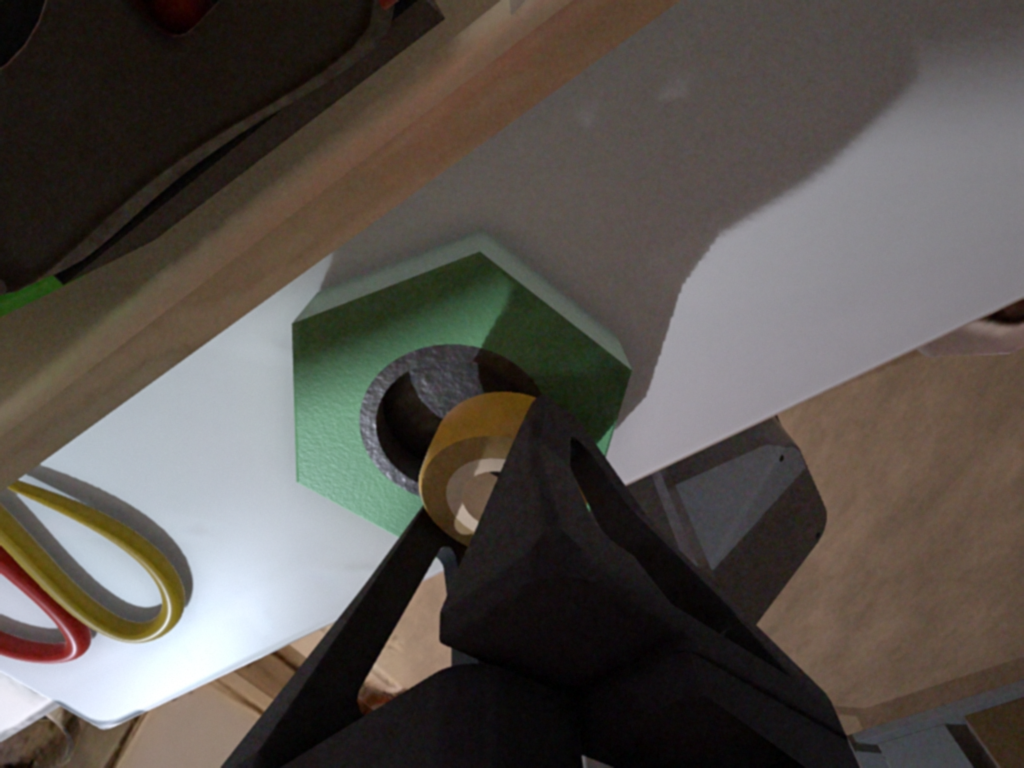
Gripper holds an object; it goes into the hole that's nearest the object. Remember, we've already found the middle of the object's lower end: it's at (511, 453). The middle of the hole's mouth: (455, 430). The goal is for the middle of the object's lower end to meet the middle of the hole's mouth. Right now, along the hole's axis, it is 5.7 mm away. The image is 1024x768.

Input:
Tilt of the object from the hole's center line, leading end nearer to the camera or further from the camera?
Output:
nearer

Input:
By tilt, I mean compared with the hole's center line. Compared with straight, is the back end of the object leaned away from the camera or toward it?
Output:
Away from the camera

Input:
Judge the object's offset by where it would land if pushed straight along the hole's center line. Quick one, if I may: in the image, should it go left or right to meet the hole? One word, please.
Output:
left

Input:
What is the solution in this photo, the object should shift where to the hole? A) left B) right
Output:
A

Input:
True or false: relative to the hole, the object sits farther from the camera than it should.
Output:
True

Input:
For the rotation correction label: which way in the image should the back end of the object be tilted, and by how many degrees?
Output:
Right, 9°

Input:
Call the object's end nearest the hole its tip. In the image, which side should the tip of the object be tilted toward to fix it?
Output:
Left
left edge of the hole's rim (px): (375, 427)
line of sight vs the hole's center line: 34 degrees
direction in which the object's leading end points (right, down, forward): [0.14, -0.54, 0.83]
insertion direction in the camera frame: [-0.02, -0.49, 0.87]
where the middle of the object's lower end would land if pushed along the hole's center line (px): (511, 442)
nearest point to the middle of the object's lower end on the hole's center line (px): (454, 441)
